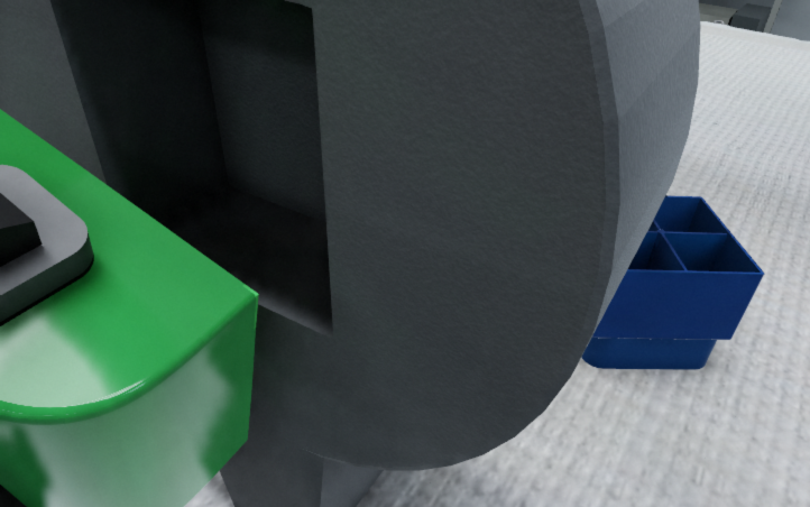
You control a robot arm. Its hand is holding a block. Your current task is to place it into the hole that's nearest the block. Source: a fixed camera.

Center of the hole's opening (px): (192, 155)
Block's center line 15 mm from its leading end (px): (71, 342)
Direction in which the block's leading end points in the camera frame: [0.50, -0.58, 0.64]
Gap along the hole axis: 15.2 mm
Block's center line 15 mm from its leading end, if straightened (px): (67, 336)
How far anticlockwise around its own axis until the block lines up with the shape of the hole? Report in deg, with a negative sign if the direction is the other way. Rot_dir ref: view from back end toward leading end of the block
18
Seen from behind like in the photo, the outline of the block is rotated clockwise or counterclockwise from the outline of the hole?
clockwise
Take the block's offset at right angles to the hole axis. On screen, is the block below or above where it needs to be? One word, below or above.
below
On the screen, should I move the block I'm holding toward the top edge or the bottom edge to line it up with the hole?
top
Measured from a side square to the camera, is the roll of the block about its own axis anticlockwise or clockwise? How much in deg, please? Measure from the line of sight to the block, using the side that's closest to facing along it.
Anticlockwise, 30°
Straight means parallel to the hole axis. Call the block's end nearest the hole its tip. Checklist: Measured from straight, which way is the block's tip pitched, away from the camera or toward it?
The tip is pitched 4° toward the camera.
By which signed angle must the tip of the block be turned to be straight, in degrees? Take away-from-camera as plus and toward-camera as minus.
+4°
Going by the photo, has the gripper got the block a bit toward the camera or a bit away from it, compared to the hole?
A bit away from the camera, 22.7 mm.
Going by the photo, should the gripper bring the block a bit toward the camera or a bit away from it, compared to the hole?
A bit toward the camera, 22.7 mm.
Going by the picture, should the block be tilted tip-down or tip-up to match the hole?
tip-down
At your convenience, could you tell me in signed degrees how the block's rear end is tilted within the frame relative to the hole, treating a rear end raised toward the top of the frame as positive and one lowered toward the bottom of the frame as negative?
-5°
